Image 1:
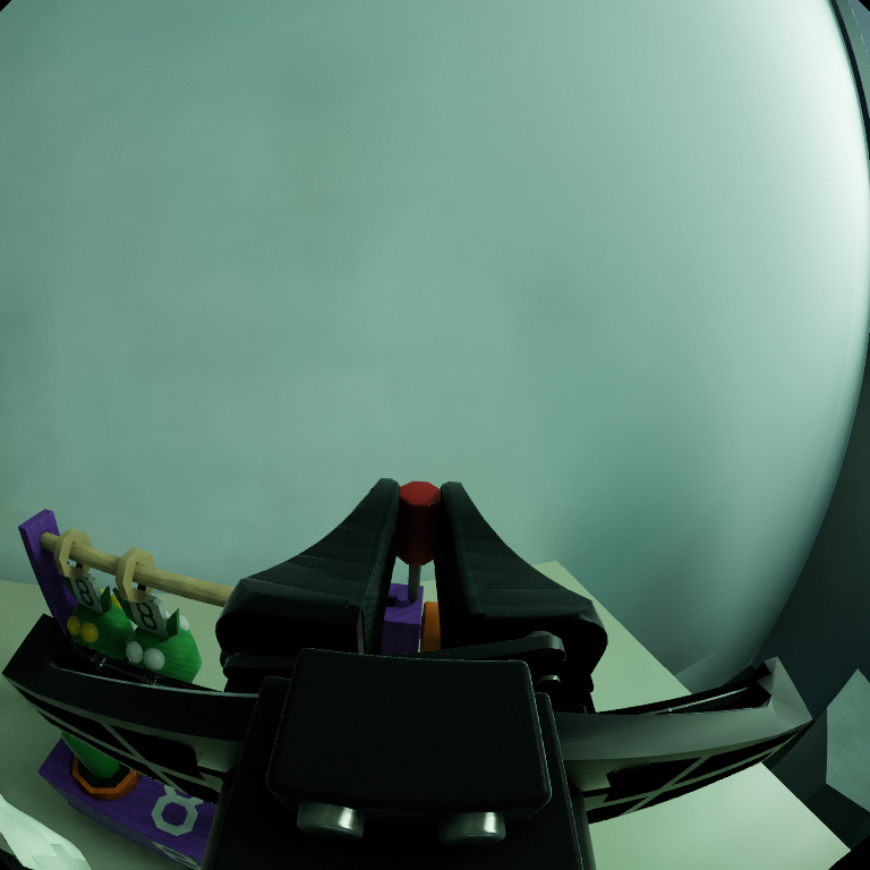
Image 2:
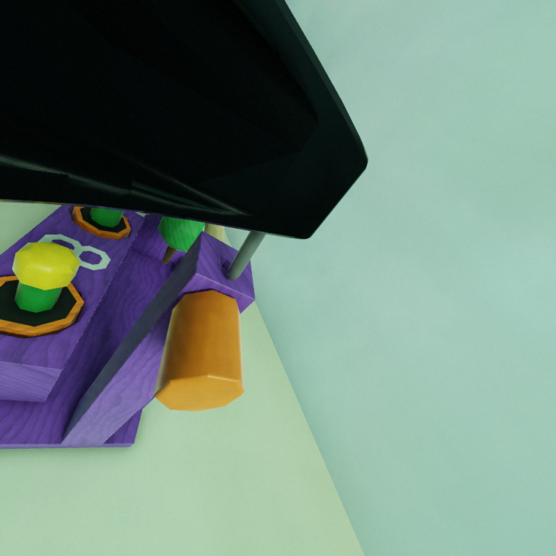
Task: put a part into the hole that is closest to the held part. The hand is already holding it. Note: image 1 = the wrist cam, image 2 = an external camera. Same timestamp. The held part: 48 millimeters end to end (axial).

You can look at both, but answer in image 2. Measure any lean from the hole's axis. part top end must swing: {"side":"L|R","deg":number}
{"side":"R","deg":9}
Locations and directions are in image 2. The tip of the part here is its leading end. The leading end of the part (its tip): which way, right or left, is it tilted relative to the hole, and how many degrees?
Right, 9°
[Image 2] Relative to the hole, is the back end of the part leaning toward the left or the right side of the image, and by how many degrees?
Toward the left side, 9 degrees
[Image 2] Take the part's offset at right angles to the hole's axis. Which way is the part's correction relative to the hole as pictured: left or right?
Left
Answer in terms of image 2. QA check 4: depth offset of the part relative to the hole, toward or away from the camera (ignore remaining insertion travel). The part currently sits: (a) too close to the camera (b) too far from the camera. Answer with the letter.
a
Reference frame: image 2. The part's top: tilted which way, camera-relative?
Toward the camera.
